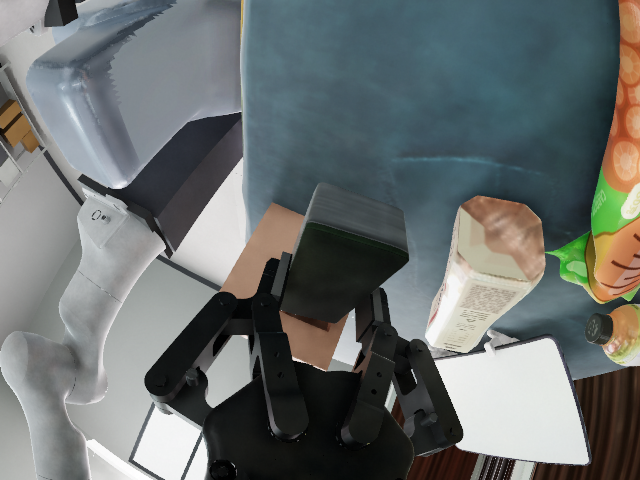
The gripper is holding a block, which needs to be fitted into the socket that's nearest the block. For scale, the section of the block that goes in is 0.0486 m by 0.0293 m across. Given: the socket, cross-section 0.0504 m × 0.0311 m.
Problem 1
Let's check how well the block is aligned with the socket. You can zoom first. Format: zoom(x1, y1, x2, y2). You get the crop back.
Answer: zoom(240, 180, 410, 350)
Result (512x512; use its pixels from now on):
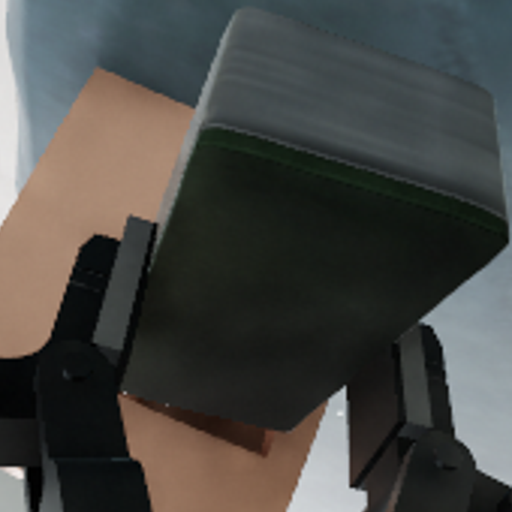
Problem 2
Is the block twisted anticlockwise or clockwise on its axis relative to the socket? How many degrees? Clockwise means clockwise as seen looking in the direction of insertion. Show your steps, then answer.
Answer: Across its leading end, its midline runs from [120, 337] to [293, 385]
Matched to the socket, that would run from [125, 324] to [289, 399]
So it's rolled about 10° anticlockwise
=> Anticlockwise, 10°
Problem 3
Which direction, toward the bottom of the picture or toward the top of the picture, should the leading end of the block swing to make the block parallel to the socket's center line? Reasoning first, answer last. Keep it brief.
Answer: Leading end at [207, 362]
50 mm back along its center line: [261, 283]
If it were straight, that would be at [251, 300]
The difference has a component of 18.3 px toward the top of the picture
At about 4.58 px/mm, that's 18.3 / 4.58 = 4.0 mm
Its rear end leans asin(4.0 / 50) = 5° that way, so its leading end points toward the bottom of the picture
=> Up
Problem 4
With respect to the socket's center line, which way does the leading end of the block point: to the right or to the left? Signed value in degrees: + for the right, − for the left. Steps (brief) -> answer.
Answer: Leading end at [207, 362]
50 mm back along its center line: [261, 283]
If it were straight, that would be at [251, 300]
The difference has a component of 11.0 px to the right
At about 4.76 px/mm, that's 11.0 / 4.76 = 2.3 mm
Its rear end leans asin(2.3 / 50) = 3° that way, so its leading end points to the left
=> -3
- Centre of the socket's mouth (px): [200, 369]
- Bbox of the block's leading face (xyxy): [110, 296, 289, 432]
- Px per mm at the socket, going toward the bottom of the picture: 3.6
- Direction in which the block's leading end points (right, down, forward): [-0.26, 0.51, 0.82]
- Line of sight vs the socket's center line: 17°
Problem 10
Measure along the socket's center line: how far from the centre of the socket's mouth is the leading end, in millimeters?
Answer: Unclear from this far: probably 0 to 11 mm. A closer look would settle it.
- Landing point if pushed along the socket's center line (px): [202, 369]
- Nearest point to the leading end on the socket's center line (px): [205, 362]
